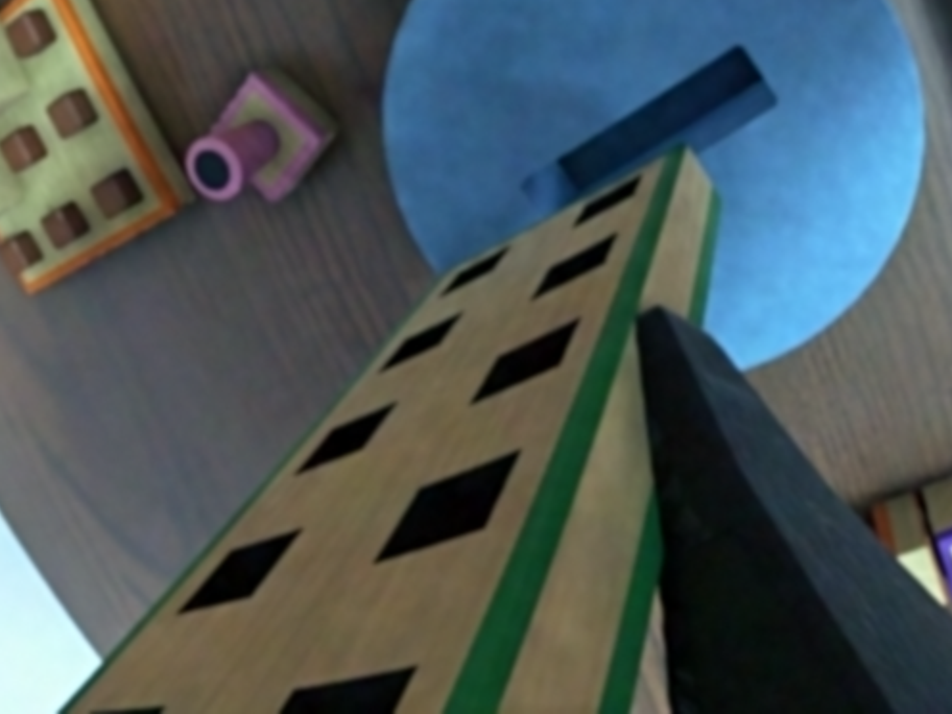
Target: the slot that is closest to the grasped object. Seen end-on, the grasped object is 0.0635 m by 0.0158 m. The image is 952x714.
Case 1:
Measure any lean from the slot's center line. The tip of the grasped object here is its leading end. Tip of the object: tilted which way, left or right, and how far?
2° to the right

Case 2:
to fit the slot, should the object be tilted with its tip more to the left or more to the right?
left

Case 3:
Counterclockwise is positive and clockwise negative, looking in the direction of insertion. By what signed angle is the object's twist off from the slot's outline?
-2°

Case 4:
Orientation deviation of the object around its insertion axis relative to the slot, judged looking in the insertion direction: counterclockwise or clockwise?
clockwise

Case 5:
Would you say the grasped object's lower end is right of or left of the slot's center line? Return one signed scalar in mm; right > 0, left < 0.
-7

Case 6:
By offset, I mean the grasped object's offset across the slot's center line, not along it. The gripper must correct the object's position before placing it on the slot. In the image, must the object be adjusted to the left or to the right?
To the right
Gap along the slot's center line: 32 mm
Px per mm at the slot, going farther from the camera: 4.0
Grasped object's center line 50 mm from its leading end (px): (517, 349)

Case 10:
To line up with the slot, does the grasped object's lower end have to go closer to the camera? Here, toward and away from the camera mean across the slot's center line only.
Yes

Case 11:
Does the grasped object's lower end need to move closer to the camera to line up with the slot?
Yes
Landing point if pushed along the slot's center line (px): (598, 189)
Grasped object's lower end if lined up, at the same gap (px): (630, 191)
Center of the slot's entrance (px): (645, 145)

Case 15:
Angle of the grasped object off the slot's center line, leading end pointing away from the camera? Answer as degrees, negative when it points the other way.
1
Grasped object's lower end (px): (576, 241)
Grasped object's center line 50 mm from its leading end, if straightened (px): (525, 358)
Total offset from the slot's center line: 17 mm
